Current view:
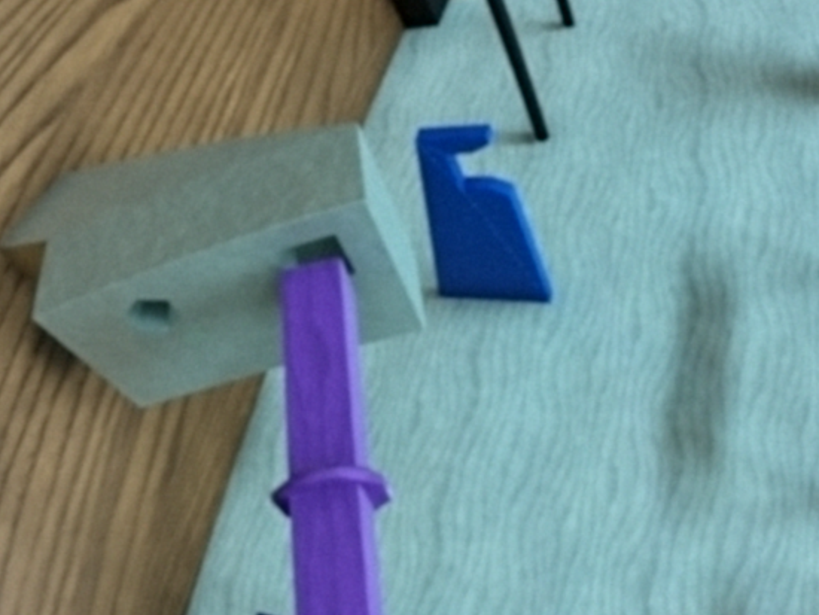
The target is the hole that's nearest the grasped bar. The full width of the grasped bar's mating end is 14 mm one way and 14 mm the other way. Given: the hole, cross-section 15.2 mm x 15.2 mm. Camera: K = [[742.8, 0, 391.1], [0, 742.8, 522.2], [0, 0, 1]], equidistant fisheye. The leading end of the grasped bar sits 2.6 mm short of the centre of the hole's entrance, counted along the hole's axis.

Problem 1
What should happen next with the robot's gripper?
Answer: Roll the grasped bar 6° counterclockwise, as seen from its tail end. Move the grasped bar 3.6 mm closer to the camera. Then guide it straight in.
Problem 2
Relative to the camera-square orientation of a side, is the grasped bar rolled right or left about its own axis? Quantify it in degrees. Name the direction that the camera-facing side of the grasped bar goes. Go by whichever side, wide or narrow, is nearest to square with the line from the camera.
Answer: 13° left
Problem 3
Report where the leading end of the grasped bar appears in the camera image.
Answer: [318, 281]
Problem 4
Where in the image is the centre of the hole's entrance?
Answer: [315, 262]
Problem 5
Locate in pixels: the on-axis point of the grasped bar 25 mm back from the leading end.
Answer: [323, 370]
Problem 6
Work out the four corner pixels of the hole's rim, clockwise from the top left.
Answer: [272, 252], [335, 233], [357, 273], [298, 290]
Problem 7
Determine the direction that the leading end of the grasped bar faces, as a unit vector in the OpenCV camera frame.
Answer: [-0.09, -0.94, 0.34]
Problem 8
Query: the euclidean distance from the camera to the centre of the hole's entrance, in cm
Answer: 17.6 cm
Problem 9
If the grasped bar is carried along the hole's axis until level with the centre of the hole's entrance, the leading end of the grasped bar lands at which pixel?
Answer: [318, 272]
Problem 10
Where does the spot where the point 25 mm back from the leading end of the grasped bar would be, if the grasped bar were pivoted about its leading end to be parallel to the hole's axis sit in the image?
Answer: [323, 368]
